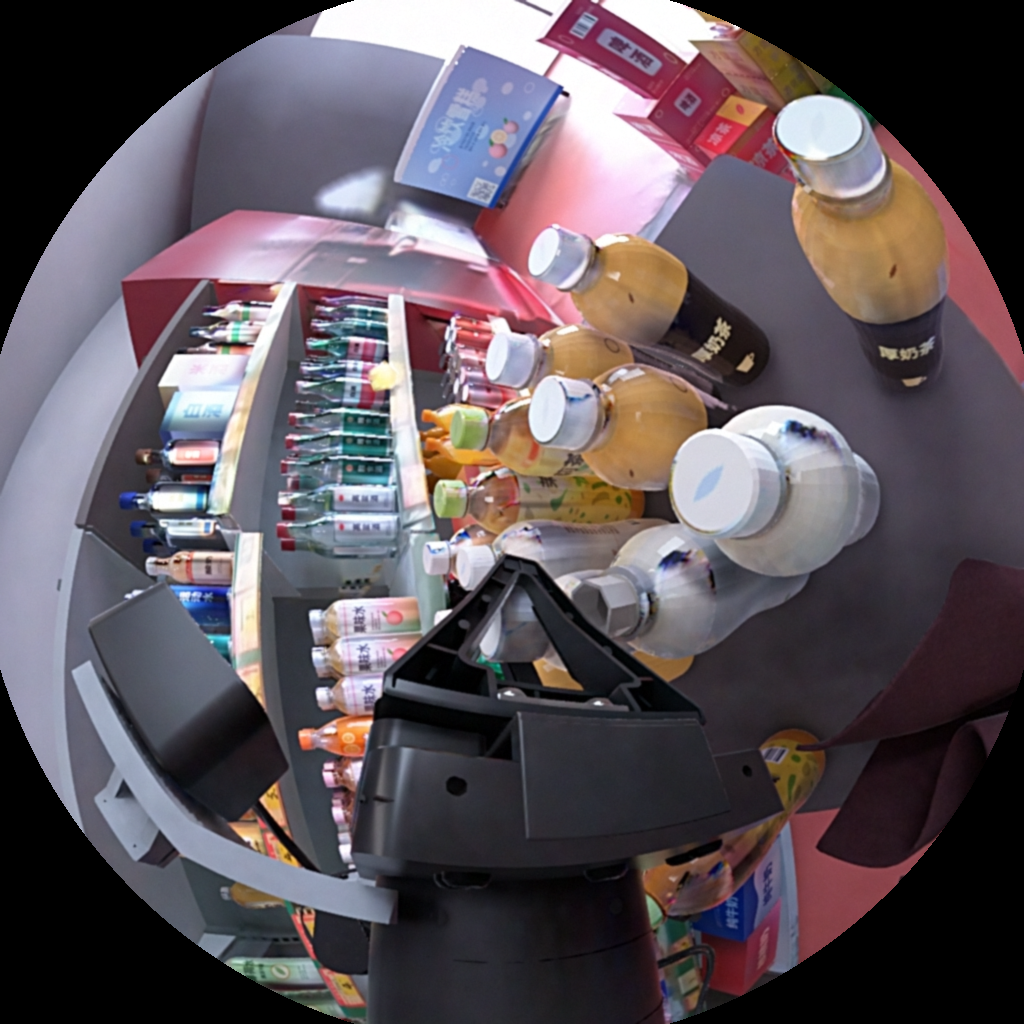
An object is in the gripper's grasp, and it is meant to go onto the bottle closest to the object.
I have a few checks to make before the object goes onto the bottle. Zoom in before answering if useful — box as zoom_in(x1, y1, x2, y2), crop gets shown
zoom_in(470, 510, 670, 710)
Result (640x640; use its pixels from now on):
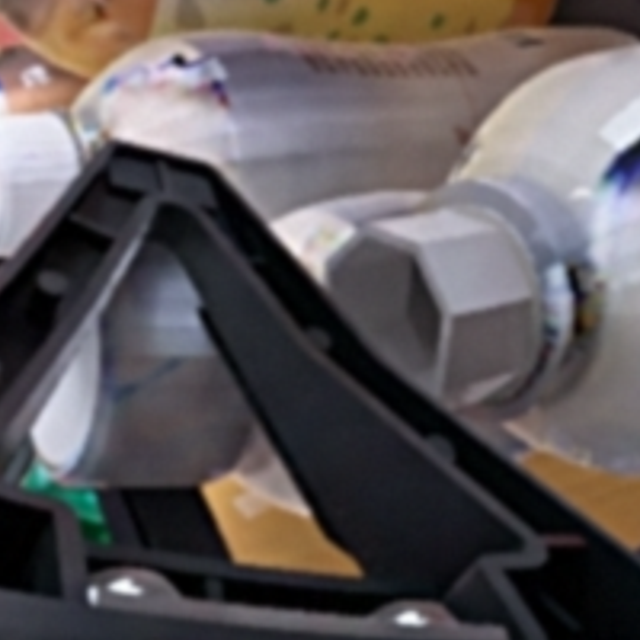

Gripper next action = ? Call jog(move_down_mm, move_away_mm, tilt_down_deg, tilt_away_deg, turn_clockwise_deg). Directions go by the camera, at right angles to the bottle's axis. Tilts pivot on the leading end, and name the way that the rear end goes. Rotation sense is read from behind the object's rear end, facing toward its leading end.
jog(0.2, -3.9, 9, -6, 0)
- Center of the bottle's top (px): (380, 322)
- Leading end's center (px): (206, 351)
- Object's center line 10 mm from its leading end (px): (125, 351)
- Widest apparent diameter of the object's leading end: 265 px
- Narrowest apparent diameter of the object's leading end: 116 px
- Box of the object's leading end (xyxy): [154, 219, 269, 484]
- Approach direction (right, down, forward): [0.87, 0.01, 0.50]
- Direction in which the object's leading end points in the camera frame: [0.93, 0.12, 0.36]
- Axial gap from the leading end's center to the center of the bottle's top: 23 mm
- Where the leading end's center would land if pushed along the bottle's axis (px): (360, 324)
